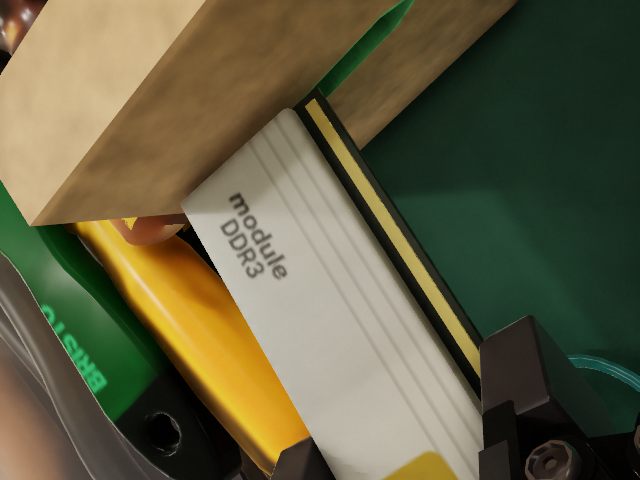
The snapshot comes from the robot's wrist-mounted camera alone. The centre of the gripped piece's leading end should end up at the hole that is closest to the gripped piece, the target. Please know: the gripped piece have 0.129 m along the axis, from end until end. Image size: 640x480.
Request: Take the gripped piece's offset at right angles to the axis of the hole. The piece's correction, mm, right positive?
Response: 20.5 mm
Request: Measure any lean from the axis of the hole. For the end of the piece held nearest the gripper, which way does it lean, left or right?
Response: left
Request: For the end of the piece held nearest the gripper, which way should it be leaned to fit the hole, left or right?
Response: right
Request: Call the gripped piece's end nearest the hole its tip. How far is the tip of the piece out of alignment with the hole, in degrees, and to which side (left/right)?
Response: 5 degrees, right
